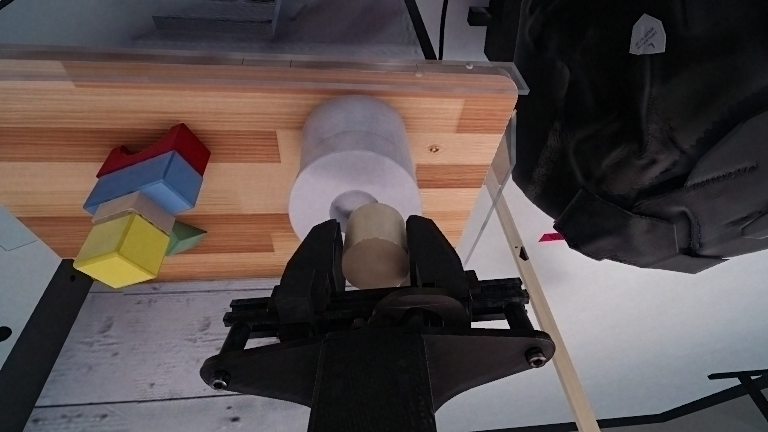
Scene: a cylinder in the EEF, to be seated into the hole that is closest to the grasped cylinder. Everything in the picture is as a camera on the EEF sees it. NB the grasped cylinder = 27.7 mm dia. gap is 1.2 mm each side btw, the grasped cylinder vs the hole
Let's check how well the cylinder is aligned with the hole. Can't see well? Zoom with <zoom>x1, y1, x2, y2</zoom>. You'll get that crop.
<zoom>290, 90, 510, 310</zoom>
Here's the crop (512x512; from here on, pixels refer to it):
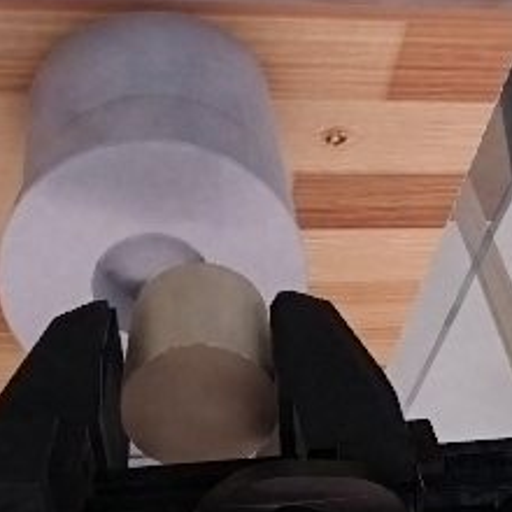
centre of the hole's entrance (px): [152, 287]
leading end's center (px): [199, 322]
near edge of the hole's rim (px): [153, 232]
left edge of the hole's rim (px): [91, 285]
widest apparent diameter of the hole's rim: 122 px
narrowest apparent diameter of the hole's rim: 105 px
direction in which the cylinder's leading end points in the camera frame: [-0.02, -0.49, 0.87]
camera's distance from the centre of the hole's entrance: 21.1 cm
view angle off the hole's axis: 29.7°
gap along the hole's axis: 37 mm
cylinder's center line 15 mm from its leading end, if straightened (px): [200, 364]
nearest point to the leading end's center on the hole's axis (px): [145, 374]
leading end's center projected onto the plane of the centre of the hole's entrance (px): [198, 240]

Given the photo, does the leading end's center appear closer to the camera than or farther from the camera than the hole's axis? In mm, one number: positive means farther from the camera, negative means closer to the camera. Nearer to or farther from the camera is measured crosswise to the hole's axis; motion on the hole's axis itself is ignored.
-13

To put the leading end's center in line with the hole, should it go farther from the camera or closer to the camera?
farther

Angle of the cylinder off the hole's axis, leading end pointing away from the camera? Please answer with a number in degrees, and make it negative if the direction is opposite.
0.6
